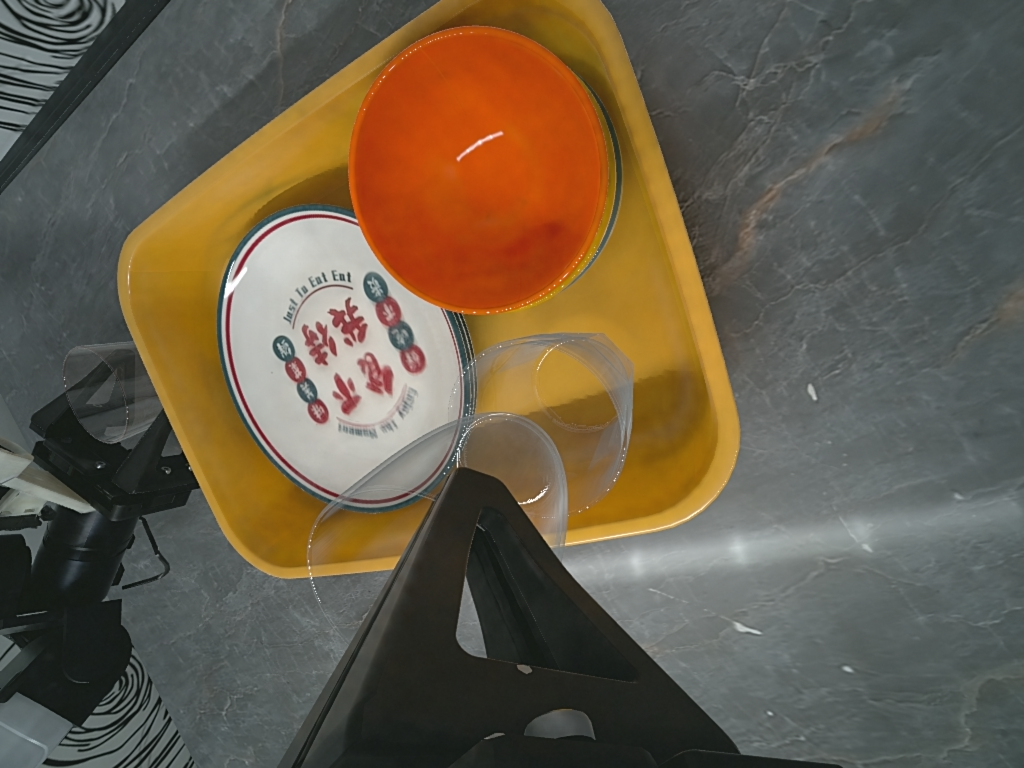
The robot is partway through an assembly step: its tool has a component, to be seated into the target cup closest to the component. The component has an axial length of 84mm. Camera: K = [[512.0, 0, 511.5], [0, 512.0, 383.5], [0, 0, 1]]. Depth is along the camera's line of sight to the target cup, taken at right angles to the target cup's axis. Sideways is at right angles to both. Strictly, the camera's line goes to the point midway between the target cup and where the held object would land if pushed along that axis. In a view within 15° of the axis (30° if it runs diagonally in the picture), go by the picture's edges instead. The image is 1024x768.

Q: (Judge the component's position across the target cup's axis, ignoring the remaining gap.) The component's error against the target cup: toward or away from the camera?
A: Away

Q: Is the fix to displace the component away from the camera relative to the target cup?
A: No

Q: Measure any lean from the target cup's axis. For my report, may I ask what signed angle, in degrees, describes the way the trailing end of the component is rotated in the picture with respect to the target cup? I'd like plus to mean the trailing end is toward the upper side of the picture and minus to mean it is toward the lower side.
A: -6.3°

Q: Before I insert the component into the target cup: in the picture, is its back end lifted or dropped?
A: Dropped

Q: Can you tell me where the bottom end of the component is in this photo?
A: (508, 461)

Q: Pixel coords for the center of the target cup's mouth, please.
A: (530, 432)

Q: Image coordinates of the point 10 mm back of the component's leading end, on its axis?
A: (500, 473)

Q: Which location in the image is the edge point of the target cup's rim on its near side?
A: (591, 372)

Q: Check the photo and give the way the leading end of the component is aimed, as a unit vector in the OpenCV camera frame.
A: [0.31, -0.34, 0.89]

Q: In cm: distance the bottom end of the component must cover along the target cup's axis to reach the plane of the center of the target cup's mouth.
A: 1.09 cm

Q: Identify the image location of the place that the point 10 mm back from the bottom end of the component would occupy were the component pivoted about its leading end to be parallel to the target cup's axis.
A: (498, 471)

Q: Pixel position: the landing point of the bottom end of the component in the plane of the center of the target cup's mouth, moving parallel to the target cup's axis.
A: (517, 452)
